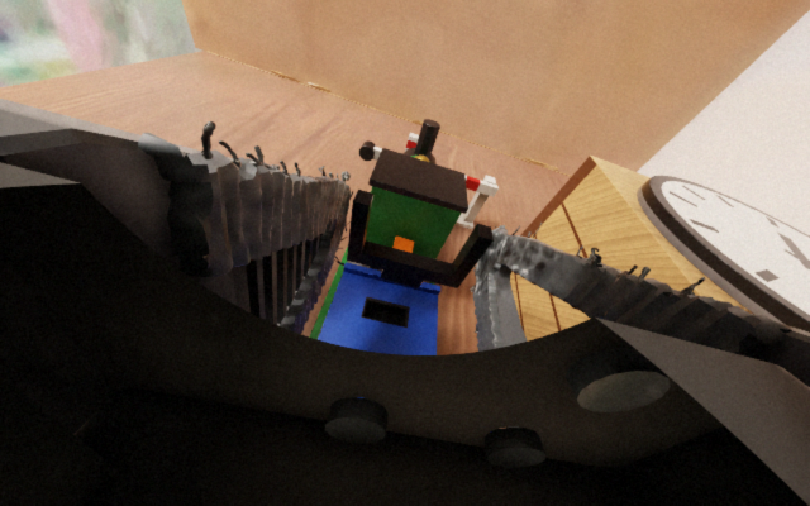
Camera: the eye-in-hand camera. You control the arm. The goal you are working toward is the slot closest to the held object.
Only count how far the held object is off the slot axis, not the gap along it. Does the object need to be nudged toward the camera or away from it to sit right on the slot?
Toward it

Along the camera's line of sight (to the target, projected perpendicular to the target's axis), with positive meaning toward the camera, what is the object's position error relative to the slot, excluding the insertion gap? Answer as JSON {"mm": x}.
{"mm": -12}
